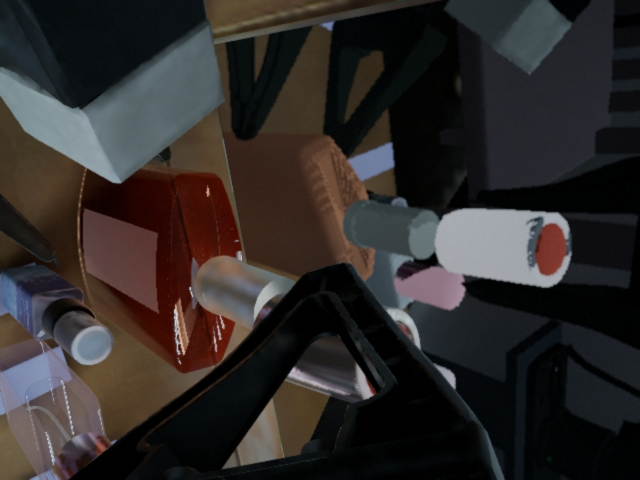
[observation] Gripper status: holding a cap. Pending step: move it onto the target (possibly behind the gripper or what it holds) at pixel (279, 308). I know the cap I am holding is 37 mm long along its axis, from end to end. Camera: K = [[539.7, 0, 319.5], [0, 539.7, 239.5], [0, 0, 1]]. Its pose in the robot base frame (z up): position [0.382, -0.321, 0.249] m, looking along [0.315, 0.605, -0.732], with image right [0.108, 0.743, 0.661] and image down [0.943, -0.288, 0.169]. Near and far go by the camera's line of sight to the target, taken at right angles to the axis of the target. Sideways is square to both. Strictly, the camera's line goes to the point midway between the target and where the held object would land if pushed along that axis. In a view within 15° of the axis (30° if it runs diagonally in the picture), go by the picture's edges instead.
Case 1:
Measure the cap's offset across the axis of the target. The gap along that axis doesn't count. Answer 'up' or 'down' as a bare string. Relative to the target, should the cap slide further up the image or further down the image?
up
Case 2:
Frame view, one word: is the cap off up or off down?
down
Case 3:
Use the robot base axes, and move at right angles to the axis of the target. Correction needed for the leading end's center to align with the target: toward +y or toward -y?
+y
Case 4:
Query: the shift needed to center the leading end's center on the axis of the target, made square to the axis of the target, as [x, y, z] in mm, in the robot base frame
[-2.7, 5.7, 0.0]
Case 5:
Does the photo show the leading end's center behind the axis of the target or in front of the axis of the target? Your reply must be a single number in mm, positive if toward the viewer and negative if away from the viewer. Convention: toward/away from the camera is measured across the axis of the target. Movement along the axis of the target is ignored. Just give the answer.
2.5
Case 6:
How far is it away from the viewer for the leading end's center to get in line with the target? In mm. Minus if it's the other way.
2.5
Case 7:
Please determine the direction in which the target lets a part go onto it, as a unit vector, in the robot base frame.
[0.00, 0.00, -1.00]
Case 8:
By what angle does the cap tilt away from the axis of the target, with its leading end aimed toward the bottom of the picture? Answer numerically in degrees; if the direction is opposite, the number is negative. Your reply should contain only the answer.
8.1
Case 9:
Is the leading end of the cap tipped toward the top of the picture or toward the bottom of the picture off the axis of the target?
Down
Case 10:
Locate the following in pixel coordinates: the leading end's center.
(285, 334)
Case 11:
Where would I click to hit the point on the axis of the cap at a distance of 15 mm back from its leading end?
(324, 343)
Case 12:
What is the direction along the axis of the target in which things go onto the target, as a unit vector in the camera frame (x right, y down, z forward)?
[-0.66, -0.17, 0.73]
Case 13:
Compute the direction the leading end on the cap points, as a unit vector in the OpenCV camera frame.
[-0.69, -0.03, 0.72]
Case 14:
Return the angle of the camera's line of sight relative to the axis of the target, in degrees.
41.3
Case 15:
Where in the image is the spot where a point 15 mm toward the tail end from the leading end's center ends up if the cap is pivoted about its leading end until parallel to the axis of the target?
(322, 352)
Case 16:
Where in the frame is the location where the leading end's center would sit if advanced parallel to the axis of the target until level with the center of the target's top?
(265, 324)
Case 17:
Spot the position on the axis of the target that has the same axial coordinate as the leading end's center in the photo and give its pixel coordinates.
(300, 317)
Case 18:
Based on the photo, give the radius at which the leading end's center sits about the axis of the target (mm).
6.3
